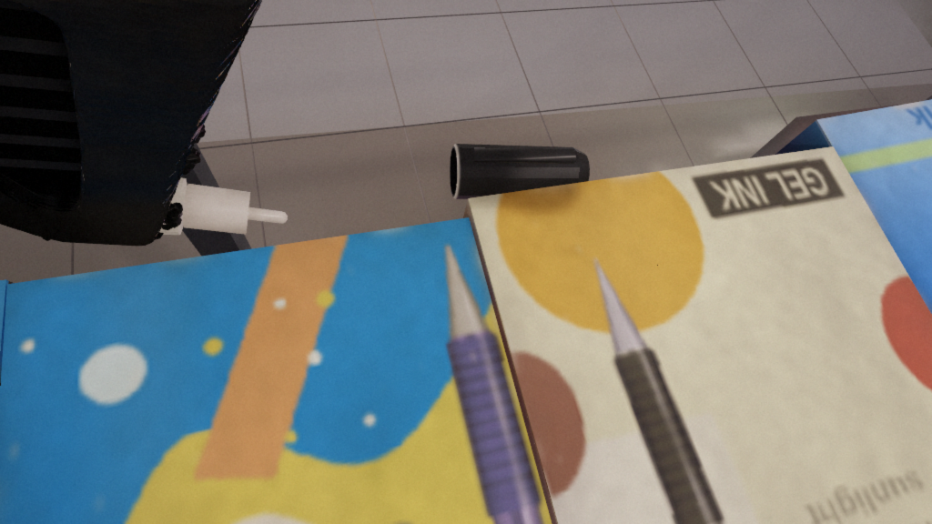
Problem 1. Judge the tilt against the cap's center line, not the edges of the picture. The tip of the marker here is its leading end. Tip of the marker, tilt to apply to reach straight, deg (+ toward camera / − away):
12°
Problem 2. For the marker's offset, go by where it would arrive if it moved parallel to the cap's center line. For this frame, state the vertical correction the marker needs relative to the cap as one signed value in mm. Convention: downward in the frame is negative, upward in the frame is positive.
+8.5 mm
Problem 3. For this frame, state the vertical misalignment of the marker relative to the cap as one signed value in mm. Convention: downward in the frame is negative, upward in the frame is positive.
-8.5 mm
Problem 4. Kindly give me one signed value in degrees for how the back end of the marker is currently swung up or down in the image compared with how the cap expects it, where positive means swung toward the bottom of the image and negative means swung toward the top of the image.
-8°
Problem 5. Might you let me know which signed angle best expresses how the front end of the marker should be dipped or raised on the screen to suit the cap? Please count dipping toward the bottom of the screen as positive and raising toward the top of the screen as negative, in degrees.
-8°
